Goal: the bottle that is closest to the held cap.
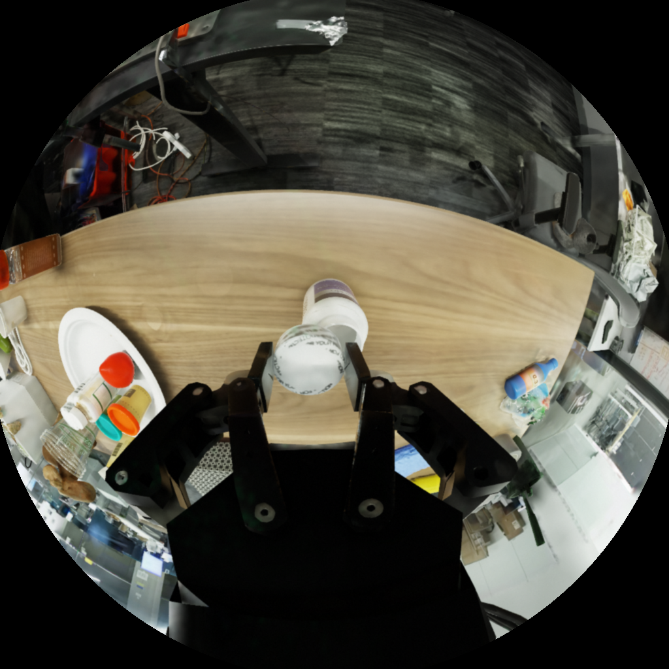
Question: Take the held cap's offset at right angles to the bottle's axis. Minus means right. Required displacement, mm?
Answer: -18.3 mm
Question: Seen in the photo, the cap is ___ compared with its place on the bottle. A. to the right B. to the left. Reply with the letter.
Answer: B
